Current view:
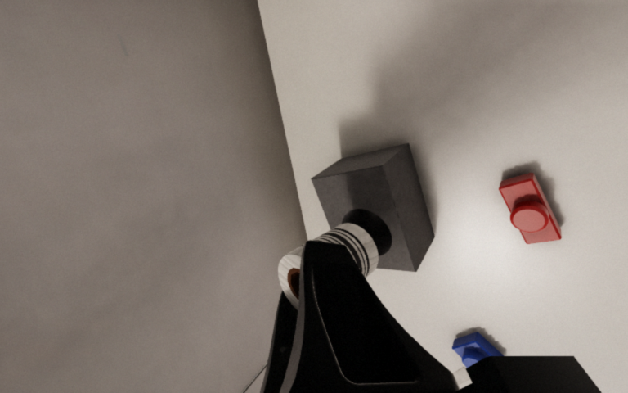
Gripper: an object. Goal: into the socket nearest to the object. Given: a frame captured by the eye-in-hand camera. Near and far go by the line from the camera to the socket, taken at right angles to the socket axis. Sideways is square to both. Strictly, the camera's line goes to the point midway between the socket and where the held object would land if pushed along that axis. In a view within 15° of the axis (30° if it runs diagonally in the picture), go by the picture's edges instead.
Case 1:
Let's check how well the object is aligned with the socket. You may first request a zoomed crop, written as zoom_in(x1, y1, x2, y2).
zoom_in(300, 150, 450, 300)
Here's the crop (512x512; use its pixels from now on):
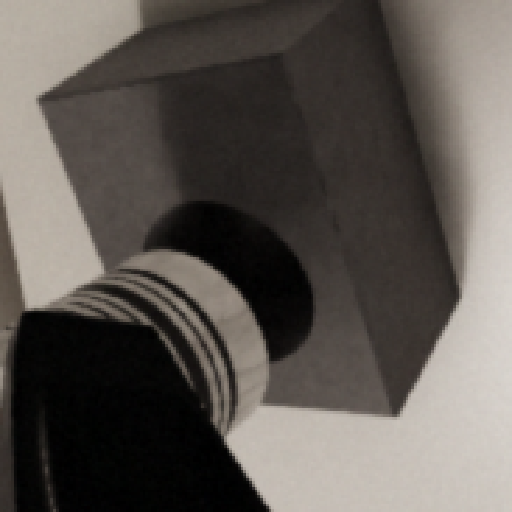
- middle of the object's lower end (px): (183, 340)
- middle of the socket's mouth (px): (224, 284)
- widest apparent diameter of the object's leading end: 197 px
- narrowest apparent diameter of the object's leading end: 139 px
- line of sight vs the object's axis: 44°
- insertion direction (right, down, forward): [0.58, -0.43, 0.69]
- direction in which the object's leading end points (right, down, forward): [0.67, -0.26, 0.70]
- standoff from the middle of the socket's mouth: 28 mm
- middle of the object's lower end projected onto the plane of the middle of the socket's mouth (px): (251, 261)
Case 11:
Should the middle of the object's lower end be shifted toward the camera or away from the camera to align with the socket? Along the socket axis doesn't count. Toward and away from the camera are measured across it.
away
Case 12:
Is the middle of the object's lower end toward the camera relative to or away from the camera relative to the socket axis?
toward
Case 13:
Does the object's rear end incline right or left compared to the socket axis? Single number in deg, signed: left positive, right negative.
+10
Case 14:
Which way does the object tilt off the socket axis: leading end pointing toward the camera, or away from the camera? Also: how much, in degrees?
5° away
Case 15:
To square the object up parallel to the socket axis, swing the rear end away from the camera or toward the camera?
away
